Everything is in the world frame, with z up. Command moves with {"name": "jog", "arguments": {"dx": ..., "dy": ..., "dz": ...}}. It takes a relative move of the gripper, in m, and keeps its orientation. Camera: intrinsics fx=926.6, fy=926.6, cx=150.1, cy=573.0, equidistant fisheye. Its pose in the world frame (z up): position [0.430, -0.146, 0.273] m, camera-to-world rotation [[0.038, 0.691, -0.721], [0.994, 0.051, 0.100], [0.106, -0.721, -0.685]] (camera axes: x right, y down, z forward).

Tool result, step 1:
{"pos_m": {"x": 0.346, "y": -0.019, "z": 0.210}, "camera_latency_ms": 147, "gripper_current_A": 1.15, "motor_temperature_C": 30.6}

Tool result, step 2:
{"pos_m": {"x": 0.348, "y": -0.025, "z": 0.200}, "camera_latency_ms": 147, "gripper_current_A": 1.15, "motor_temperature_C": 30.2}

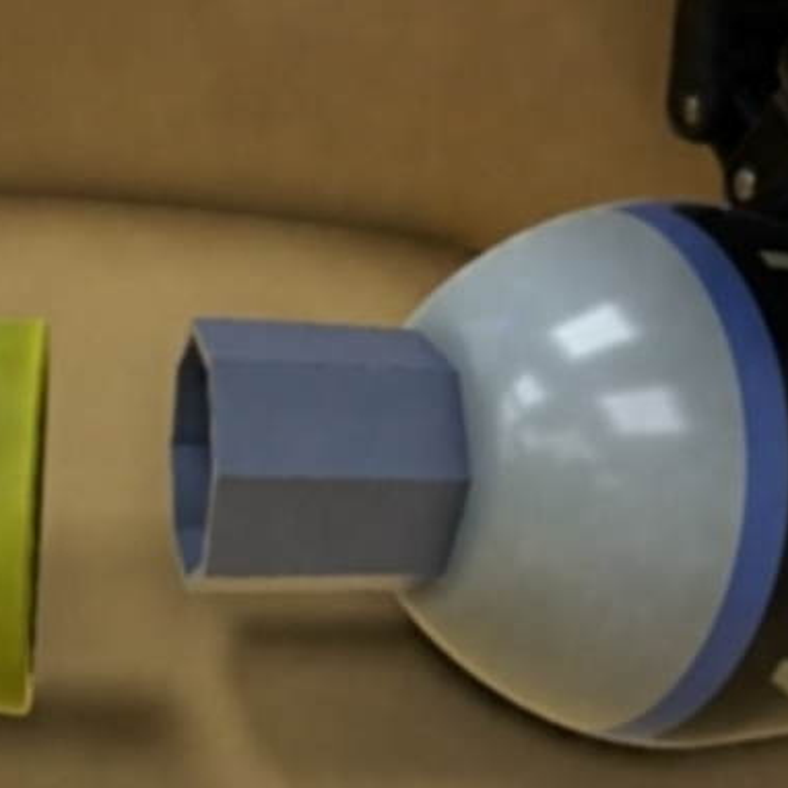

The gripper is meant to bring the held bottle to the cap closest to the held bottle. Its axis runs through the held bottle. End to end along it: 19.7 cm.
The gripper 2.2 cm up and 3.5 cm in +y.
{"name": "jog", "arguments": {"dx": 0.000, "dy": 0.035, "dz": 0.022}}
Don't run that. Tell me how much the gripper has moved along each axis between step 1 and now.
{"x": 0.002, "y": -0.006, "z": -0.010}
